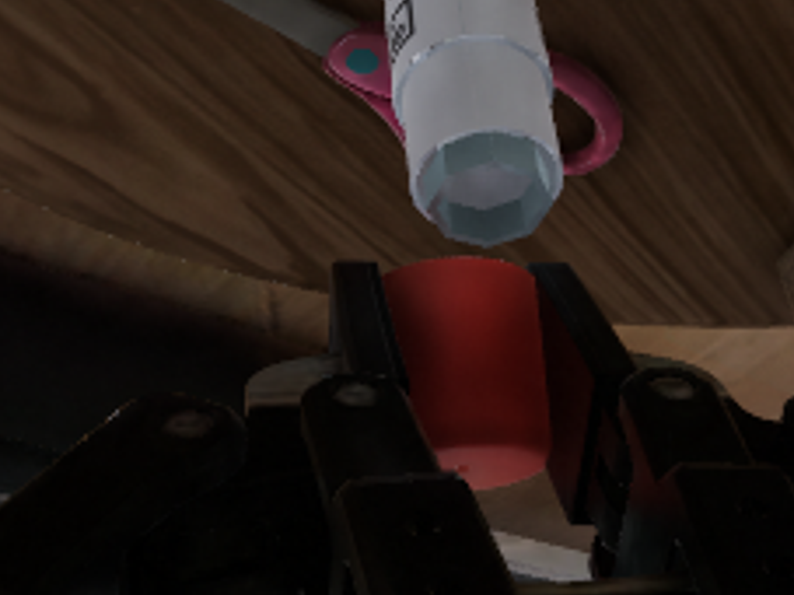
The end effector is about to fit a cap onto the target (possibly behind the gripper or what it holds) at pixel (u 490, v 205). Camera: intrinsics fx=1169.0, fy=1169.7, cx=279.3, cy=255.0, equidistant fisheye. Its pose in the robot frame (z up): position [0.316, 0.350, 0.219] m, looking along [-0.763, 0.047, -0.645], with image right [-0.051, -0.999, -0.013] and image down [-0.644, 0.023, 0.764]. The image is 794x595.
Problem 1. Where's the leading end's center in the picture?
[449, 296]

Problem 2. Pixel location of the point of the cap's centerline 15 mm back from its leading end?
[457, 392]

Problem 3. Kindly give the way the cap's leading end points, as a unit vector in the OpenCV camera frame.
[-0.02, -0.89, 0.45]

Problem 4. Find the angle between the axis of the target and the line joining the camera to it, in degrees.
48.1

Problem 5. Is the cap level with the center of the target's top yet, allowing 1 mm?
No

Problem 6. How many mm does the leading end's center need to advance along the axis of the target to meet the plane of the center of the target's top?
10.9 mm

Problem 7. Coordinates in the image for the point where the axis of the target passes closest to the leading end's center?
[498, 262]

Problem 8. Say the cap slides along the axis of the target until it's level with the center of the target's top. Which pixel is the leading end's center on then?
[444, 240]

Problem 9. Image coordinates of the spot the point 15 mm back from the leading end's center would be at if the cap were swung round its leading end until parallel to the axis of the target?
[457, 381]

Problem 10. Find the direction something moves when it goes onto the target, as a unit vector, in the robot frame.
[0.00, 0.00, -1.00]

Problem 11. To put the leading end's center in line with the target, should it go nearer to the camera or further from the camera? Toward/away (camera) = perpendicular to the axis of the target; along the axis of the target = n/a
Nearer

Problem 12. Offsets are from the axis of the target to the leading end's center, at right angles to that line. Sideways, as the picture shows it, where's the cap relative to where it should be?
Too far left

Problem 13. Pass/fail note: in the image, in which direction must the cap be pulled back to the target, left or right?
Right

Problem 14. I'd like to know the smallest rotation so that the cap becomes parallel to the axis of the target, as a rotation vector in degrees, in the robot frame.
[-1, 13, 0]

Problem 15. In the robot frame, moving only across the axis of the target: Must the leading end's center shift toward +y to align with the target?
No

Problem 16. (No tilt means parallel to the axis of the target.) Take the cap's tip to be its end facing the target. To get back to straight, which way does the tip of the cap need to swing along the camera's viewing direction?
Away from the camera

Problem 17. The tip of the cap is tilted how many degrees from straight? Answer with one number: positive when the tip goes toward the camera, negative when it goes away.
+13.4°
